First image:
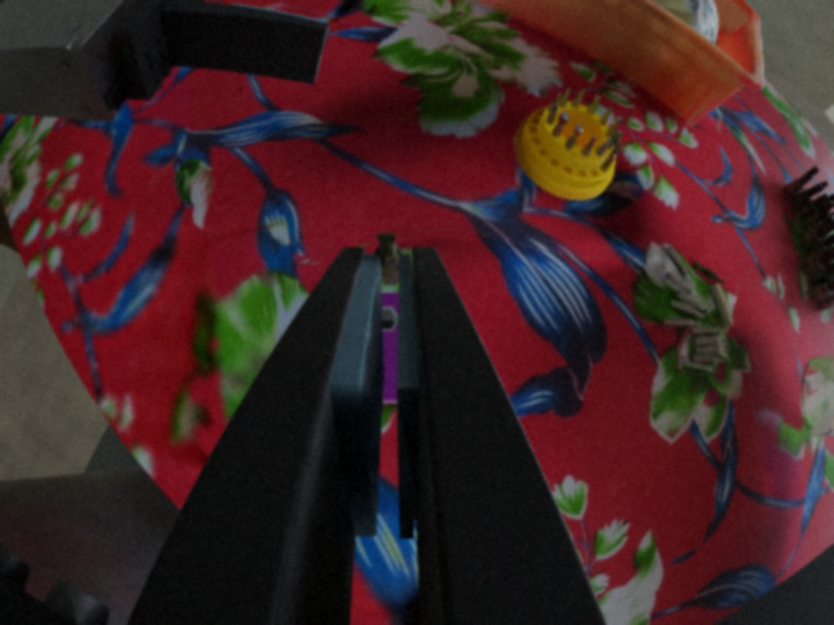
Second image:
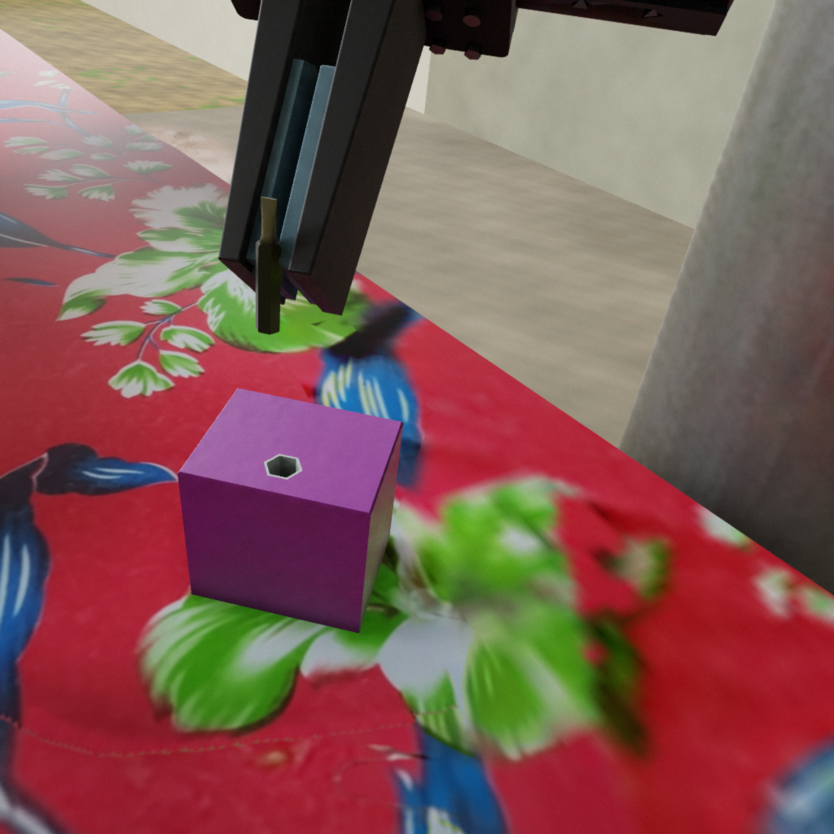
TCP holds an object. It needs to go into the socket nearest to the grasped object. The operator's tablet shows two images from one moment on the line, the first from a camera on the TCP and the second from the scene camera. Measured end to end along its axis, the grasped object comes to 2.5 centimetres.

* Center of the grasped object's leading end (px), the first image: (390, 277)
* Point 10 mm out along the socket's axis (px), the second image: (283, 430)
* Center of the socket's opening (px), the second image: (283, 466)
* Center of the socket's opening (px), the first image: (385, 318)
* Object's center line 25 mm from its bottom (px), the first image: (386, 234)

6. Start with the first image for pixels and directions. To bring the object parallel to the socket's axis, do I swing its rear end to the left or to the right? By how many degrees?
0 deg

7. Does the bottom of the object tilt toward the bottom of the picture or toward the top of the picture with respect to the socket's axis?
Up

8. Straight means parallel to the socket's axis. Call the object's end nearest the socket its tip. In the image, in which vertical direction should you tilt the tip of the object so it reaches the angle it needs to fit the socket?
Down
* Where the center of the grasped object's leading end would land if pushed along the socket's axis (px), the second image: (269, 466)
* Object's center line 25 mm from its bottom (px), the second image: (268, 198)
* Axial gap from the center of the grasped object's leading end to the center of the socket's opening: 3.40 cm
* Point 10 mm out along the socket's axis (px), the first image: (383, 310)

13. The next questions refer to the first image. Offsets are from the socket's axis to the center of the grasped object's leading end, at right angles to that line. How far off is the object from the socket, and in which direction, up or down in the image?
1.0 mm up

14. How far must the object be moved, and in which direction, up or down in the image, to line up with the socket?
1.0 mm down
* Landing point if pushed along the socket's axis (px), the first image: (394, 315)
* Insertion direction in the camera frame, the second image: [-0.11, 0.79, 0.60]
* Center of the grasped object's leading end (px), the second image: (267, 330)

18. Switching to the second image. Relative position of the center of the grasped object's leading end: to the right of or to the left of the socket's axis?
Left

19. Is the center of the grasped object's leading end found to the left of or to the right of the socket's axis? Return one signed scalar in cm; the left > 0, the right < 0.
0.28
